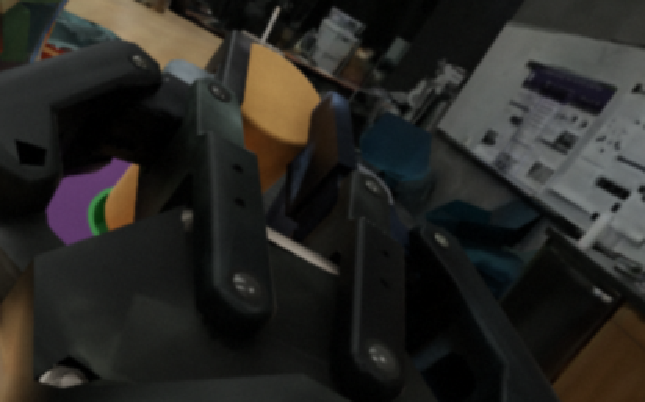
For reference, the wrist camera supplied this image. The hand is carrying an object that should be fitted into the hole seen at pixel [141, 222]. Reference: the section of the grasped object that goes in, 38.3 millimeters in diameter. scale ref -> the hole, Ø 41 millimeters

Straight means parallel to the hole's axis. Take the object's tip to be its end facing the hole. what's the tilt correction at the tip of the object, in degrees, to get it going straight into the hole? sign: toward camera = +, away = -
+6°

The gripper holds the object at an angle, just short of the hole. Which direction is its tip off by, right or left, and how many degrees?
Left, 15 degrees

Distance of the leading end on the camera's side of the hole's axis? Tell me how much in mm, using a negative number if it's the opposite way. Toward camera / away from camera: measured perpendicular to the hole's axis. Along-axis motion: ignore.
25.7

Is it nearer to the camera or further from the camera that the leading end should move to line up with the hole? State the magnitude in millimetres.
further, 25.7 mm

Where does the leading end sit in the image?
(151, 224)

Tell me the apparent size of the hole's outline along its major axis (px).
98 px

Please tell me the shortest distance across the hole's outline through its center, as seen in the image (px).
66 px

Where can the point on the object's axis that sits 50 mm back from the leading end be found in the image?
(225, 143)

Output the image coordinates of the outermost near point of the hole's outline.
(129, 256)

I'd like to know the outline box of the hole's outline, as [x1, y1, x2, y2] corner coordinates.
[93, 189, 188, 259]

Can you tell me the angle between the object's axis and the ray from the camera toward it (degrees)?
43°

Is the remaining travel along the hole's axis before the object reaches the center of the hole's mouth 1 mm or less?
no

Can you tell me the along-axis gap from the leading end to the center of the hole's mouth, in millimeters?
24.7 mm

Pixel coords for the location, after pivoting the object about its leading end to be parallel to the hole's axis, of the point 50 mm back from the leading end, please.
(190, 115)

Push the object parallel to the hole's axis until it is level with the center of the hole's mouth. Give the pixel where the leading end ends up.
(135, 268)
